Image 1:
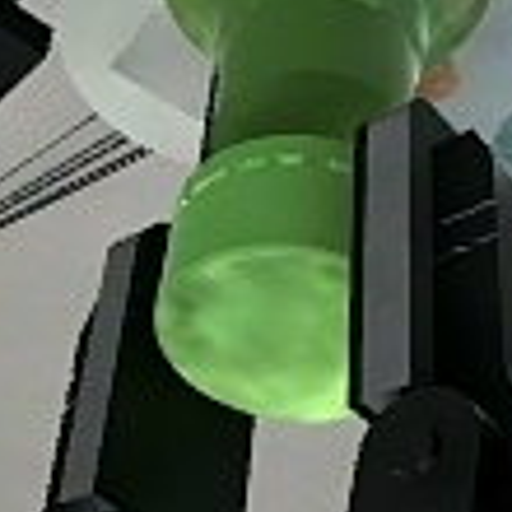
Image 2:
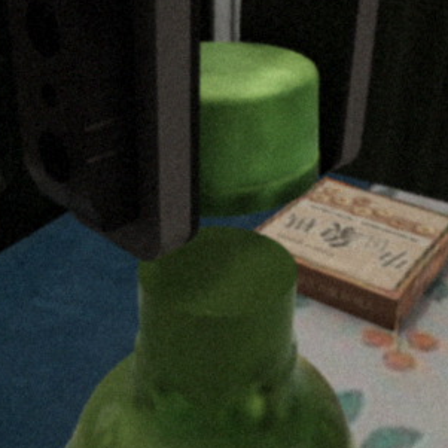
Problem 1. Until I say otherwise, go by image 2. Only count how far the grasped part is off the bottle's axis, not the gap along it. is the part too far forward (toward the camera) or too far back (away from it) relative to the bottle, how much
too far back, 2.0 mm

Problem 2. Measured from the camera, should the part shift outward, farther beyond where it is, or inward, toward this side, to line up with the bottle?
Inward

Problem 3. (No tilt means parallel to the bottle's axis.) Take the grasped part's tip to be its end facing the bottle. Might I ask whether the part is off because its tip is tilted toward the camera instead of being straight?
Yes

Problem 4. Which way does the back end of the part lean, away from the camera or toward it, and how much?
Away from the camera, 3 degrees.

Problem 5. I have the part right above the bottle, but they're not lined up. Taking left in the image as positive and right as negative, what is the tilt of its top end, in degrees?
2°

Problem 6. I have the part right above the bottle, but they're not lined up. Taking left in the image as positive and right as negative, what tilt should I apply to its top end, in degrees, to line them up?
-2°

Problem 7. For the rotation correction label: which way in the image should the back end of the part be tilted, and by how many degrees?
Right, 2°
